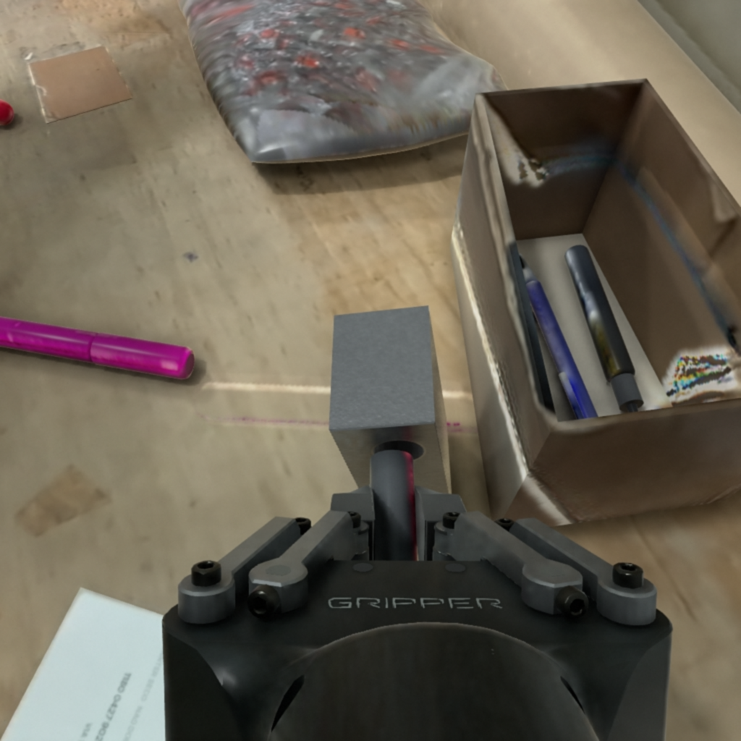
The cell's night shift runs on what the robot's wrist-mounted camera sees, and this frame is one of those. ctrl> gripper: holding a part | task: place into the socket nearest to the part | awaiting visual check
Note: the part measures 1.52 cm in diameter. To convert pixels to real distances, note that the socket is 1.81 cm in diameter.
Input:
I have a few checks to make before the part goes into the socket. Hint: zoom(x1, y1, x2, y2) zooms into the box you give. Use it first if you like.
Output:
zoom(300, 420, 490, 610)
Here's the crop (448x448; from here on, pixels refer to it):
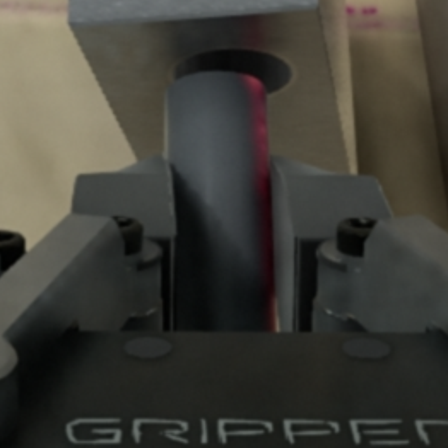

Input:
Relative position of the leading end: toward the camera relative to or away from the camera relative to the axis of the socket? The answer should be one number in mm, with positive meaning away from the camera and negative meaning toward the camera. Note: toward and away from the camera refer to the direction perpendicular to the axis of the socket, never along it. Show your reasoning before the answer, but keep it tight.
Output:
Leading end at [216, 93], socket at [232, 75]
Gap along the axis ≈ 3.0 mm
Pushed straight in, it lands at [215, 75]
Its miss has a component of 0.0 px away from the camera
Scale that way ≈ 2.82 px/mm
Offset = 0.0 / 2.82 = 0.0 mm
Final answer: 0.0

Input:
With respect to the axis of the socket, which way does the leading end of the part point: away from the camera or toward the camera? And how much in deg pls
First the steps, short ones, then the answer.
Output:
Leading end at [216, 93]
30 mm back along its center line: [220, 288]
If it were straight, that would be at [218, 289]
The difference has a component of 1.0 px toward the camera
At about 2.2 px/mm, that's 1.0 / 2.2 = 0.5 mm
Its rear end leans asin(0.5 / 30) = 1° that way, so its leading end points away from the camera
Final answer: away, 1 degree

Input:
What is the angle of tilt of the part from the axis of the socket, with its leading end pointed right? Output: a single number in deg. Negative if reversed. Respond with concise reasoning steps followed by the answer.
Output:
Leading end at [216, 93]
30 mm back along its center line: [220, 288]
If it were straight, that would be at [218, 289]
The difference has a component of 1.7 px right
At about 7.14 px/mm, that's 1.7 / 7.14 = 0.2 mm
Its rear end leans asin(0.2 / 30) = 0° that way
Final answer: 0

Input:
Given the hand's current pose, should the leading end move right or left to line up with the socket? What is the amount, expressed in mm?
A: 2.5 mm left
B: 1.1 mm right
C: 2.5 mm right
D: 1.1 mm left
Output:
C

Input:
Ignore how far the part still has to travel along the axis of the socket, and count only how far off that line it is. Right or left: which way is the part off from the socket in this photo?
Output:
It's off to the left.
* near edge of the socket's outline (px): [232, 48]
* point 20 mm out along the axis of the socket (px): [235, 200]
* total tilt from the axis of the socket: 1 degree
